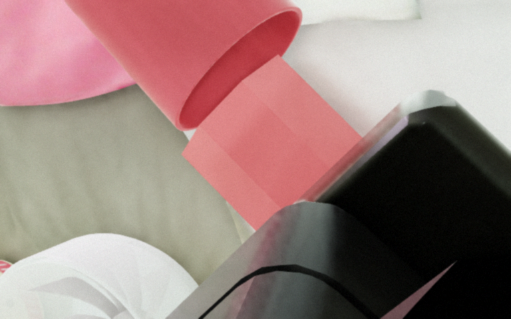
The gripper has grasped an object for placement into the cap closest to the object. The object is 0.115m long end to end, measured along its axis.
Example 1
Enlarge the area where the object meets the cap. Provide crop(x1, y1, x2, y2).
crop(120, 0, 390, 270)
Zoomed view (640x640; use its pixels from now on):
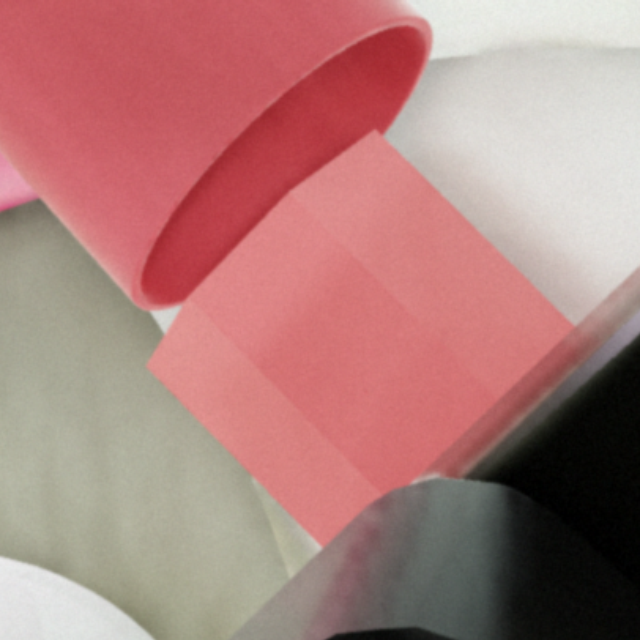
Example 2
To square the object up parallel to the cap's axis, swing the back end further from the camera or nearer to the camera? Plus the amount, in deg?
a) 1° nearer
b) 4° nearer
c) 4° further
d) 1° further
b
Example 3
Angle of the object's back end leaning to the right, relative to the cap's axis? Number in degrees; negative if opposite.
+1
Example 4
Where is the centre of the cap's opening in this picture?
(286, 171)
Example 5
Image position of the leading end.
(271, 252)
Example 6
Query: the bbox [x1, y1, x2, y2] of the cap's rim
[143, 28, 425, 304]
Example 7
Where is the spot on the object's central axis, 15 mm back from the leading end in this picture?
(397, 380)
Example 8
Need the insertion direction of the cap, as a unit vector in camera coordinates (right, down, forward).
[-0.67, -0.72, 0.15]
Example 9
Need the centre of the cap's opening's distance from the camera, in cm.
11.9 cm
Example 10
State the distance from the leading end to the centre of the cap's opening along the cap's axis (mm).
4.3 mm
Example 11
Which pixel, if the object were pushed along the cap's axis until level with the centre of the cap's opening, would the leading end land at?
(237, 216)
